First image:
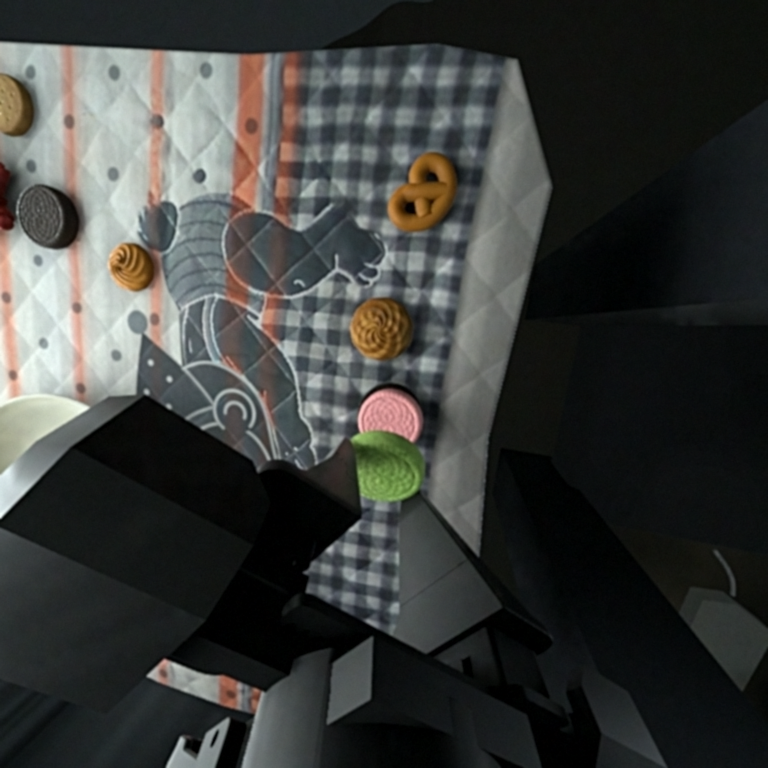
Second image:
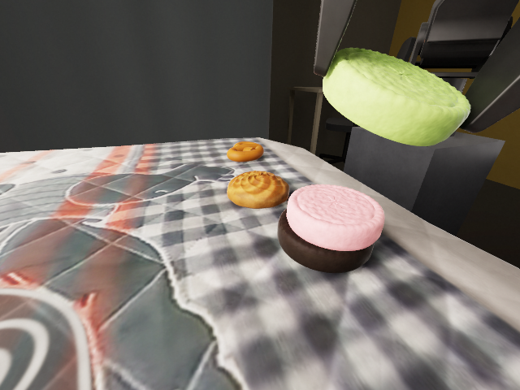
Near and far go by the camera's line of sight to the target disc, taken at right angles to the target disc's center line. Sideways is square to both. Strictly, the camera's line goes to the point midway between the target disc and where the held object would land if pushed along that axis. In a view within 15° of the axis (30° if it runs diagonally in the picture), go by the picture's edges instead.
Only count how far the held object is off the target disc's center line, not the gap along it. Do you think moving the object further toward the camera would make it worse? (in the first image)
No
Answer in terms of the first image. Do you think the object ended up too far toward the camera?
No
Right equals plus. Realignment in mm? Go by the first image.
-6.9 mm
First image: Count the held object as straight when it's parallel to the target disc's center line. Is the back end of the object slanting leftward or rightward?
It slants rightward.
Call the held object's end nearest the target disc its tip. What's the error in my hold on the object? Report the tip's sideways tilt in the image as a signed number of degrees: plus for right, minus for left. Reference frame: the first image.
-11°
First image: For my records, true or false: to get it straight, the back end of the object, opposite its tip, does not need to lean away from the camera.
True
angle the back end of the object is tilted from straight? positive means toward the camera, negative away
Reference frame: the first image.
-22°
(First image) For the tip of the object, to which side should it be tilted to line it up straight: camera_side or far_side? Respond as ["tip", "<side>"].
["tip", "far_side"]
